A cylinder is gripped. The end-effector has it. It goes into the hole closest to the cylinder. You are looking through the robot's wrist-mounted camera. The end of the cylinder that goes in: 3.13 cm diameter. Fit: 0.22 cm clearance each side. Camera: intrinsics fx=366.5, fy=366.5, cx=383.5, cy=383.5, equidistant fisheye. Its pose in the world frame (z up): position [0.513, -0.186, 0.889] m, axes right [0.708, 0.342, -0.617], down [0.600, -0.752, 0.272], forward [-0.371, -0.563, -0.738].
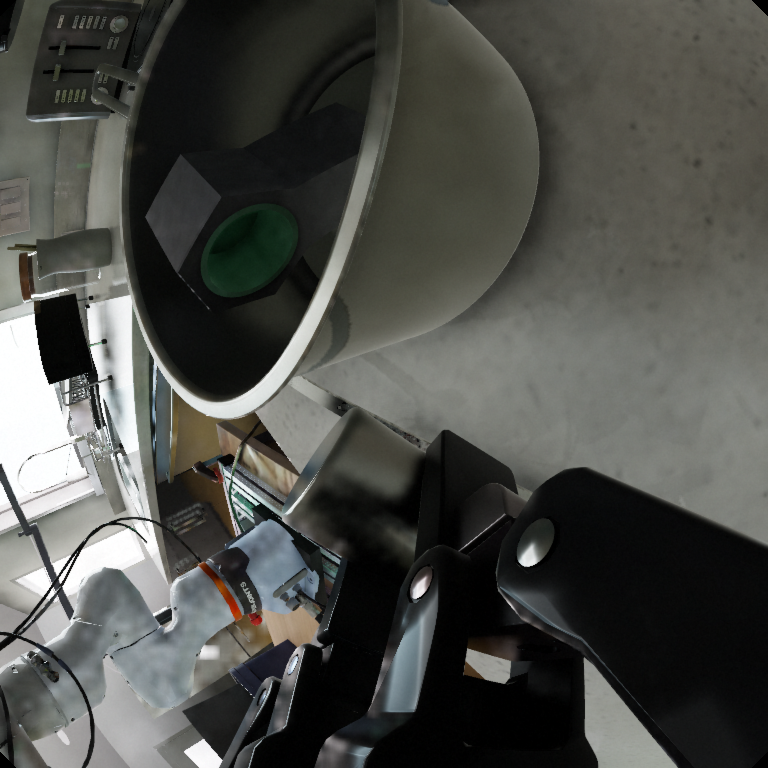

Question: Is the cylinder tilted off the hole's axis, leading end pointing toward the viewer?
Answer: Yes
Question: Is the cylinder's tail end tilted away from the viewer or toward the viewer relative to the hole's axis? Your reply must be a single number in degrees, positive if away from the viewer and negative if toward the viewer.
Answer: +22.6
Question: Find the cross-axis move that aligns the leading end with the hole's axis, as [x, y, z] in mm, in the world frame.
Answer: [0.4, 2.5, -27.8]
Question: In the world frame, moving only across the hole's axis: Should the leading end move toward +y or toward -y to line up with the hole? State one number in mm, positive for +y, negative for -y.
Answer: +2.5
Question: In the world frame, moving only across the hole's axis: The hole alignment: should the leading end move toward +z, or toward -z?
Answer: -z
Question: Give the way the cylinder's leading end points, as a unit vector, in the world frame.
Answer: [-0.87, 0.24, 0.44]
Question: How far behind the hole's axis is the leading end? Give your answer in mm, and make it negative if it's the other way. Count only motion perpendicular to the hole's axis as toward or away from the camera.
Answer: -16.6
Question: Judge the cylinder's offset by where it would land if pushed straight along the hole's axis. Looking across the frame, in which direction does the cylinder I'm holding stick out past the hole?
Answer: To the left.
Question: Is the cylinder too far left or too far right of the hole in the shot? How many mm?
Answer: Left, 22.5 mm
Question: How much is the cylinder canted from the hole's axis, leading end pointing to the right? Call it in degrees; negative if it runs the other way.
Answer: -15.3
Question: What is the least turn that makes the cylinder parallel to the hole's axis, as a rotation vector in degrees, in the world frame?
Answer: [-4, -26, 6]
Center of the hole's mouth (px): [251, 253]
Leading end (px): [315, 460]
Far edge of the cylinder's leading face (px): [312, 454]
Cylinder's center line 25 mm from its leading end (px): [403, 516]
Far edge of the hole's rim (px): [268, 279]
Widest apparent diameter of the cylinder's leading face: 137 px
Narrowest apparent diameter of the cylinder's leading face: 15 px
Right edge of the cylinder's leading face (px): [354, 404]
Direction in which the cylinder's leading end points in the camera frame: [-0.81, -0.58, -0.14]
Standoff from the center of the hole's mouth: 78.5 mm
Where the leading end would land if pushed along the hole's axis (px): [180, 266]
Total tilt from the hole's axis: 27.0°
